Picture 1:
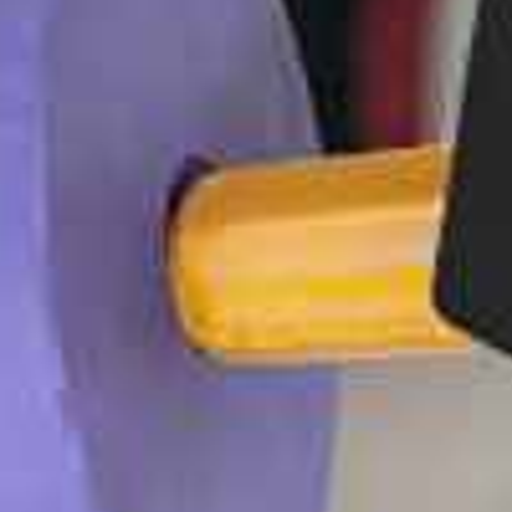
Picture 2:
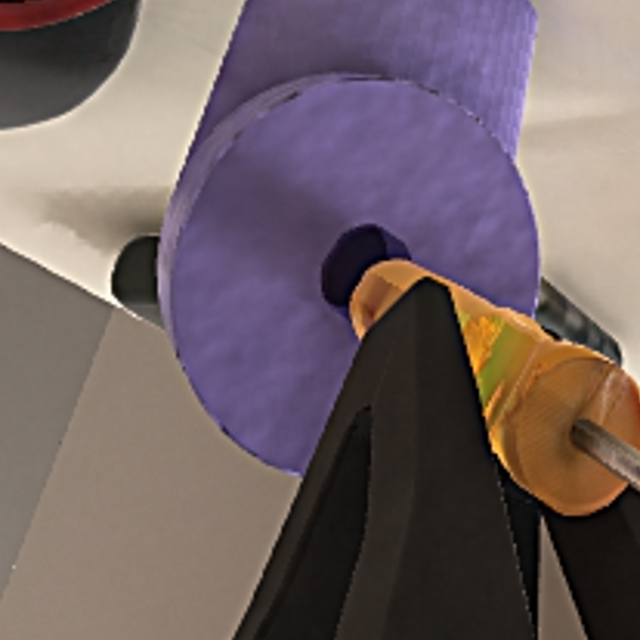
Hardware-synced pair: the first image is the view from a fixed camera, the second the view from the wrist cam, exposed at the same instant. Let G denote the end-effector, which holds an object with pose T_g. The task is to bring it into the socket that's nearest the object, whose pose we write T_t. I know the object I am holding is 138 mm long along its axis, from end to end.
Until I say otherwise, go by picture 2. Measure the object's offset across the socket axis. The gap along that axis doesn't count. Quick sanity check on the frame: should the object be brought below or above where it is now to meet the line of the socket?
Above
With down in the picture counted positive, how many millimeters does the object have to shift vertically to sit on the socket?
-4 mm
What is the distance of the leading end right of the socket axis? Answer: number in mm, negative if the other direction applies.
3
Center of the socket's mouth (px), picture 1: (203, 256)
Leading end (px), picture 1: (191, 270)
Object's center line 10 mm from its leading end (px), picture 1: (337, 257)
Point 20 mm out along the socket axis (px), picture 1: (494, 227)
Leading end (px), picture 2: (387, 302)
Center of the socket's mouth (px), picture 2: (367, 274)
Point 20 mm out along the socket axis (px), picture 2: (418, 309)
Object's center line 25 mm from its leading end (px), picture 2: (458, 350)
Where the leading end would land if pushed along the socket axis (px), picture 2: (385, 300)
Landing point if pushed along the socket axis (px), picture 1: (180, 271)
